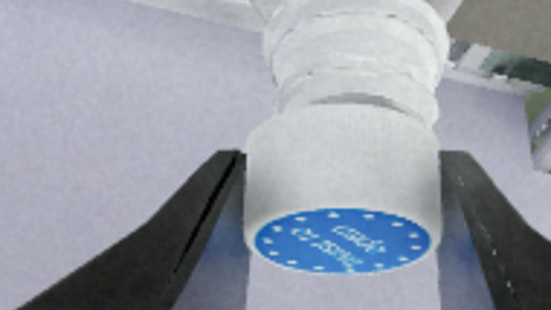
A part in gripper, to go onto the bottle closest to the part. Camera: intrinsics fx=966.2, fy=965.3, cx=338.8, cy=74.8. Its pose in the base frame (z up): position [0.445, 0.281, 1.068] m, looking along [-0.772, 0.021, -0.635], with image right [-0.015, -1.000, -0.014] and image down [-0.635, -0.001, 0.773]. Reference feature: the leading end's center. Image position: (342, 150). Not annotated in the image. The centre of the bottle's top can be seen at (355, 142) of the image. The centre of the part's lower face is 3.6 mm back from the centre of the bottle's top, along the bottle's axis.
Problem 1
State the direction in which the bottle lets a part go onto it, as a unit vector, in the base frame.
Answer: [0.00, 0.00, -1.00]
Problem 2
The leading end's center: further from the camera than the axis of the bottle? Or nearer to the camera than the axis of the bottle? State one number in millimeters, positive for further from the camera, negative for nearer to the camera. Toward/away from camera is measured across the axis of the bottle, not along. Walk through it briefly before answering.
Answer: Leading end at (342, 150), bottle at (355, 142)
Gap along the axis ≈ 3.6 mm
Pushed straight on, it lands at (343, 132)
Its miss has a component of 10.0 px nearer to the camera
Scale that way ≈ 3.65 px/mm
Offset = 10.0 / 3.65 = 2.7 mm
=> -2.7
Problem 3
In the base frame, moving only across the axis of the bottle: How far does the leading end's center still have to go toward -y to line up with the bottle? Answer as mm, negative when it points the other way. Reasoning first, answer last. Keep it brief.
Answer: Move to the right ≈ 2.0 mm, along [-0.01, -1.00, 0.00]
Move further from the camera ≈ 2.7 mm, along [-1.00, 0.01, 0.00]
y: 2.0 × -1.0 + 2.7 × 0.01 = -2.0 mm
=> 2.0
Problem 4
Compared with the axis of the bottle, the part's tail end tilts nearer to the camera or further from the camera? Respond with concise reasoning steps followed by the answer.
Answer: Leading end at (342, 150)
10 mm back along its center line: (342, 209)
If it were straight, that would be at (341, 205)
The difference has a component of 4.9 px further from the camera
At about 3.51 px/mm, that's 4.9 / 3.51 = 1.4 mm
Its tail end leans asin(1.4 / 10) = 8° that way, so its leading end points nearer to the camera
=> further
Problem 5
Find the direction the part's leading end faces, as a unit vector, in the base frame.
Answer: [0.14, 0.01, -0.99]
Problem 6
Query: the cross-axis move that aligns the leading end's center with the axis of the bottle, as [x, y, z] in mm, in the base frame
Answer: [-2.8, -2.0, 0.0]
